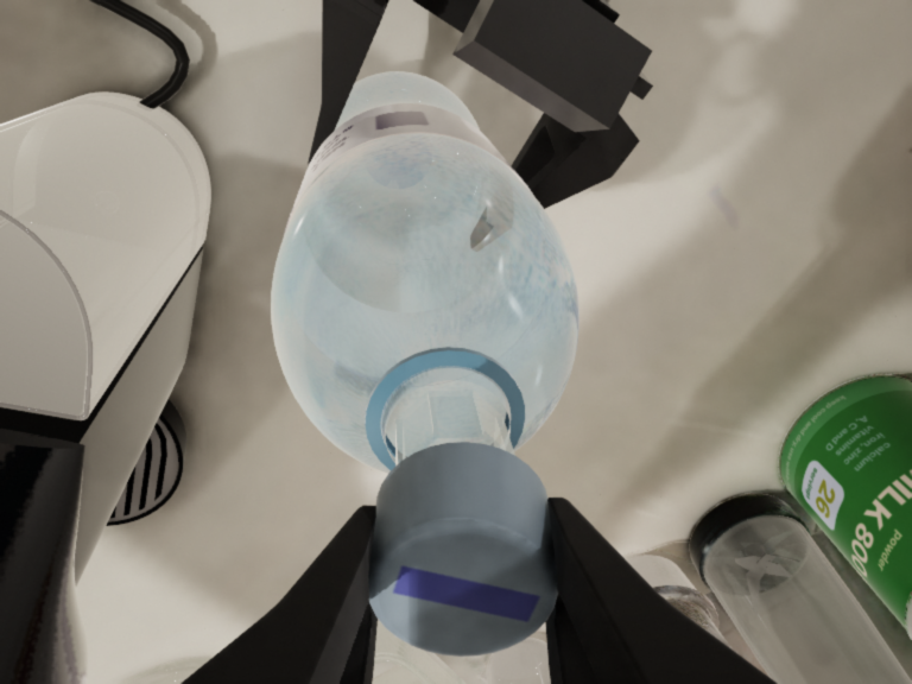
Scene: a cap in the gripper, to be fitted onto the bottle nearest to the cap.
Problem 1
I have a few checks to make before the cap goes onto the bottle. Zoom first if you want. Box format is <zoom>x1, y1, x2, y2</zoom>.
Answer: <zoom>290, 340, 620, 670</zoom>
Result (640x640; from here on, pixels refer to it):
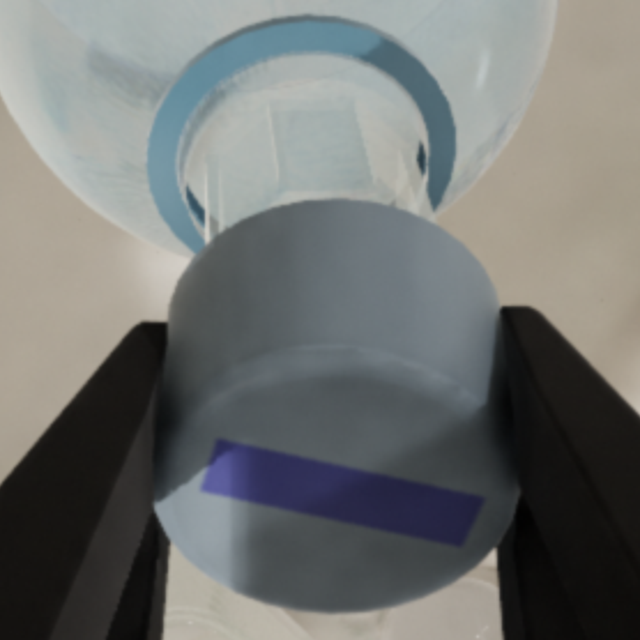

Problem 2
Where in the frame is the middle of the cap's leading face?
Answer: [334, 334]

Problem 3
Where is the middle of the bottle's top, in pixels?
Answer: [323, 272]

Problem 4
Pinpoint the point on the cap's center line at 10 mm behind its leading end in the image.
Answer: [334, 423]

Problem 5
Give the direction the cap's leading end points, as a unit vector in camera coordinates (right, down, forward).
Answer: [0.01, -0.47, 0.88]

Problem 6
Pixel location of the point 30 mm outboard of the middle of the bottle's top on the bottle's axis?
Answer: [370, 531]

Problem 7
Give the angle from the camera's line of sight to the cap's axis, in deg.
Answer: 42 degrees

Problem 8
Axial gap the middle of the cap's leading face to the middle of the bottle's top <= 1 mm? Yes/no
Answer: no

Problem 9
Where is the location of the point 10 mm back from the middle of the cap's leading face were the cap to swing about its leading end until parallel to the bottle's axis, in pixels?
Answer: [350, 420]

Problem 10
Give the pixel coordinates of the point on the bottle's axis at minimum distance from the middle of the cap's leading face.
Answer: [338, 352]

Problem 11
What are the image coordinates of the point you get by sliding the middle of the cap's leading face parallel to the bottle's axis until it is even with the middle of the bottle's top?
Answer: [320, 254]

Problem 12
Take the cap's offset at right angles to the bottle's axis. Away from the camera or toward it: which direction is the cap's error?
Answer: Toward the camera.

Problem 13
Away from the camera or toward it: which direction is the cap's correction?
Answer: Away from the camera.

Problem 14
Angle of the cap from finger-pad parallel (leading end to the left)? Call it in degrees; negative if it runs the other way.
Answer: 0

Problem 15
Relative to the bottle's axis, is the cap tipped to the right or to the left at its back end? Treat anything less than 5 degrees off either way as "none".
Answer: left

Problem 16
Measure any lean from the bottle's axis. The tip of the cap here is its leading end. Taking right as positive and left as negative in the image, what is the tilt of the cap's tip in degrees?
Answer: 7°

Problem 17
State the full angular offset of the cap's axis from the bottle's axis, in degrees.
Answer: 7 degrees
